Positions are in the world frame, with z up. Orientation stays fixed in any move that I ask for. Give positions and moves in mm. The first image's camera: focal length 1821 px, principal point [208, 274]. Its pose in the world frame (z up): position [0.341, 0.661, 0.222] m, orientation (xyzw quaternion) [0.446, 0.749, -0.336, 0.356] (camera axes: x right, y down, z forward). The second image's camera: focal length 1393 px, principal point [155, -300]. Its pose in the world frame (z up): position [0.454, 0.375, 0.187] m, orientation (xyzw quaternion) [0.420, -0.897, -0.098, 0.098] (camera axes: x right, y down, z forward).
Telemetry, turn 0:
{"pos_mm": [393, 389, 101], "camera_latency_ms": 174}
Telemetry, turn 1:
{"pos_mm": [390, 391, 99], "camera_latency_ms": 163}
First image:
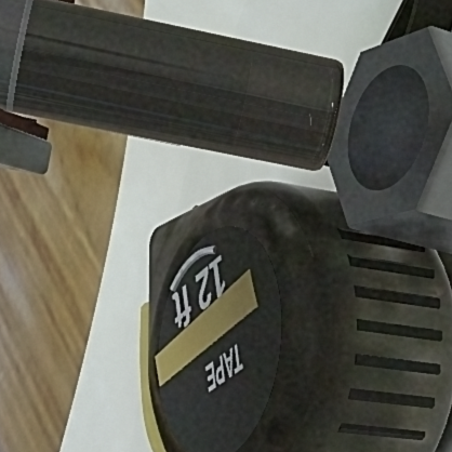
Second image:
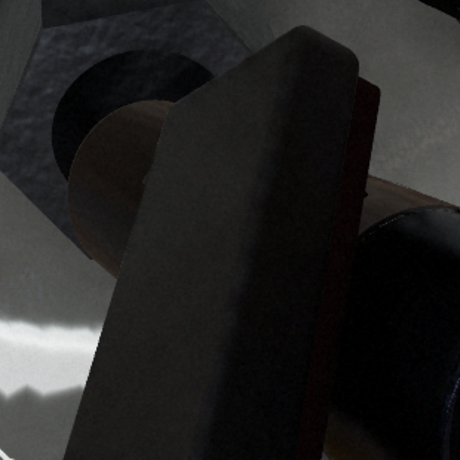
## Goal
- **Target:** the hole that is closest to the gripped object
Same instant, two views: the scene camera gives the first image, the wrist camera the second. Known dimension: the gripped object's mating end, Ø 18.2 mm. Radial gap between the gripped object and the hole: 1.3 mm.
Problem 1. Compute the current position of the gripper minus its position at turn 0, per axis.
[-3, 2, -2]
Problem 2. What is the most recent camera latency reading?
163 ms
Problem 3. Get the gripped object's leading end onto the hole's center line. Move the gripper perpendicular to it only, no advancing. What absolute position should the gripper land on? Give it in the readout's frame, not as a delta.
[389, 391, 99]
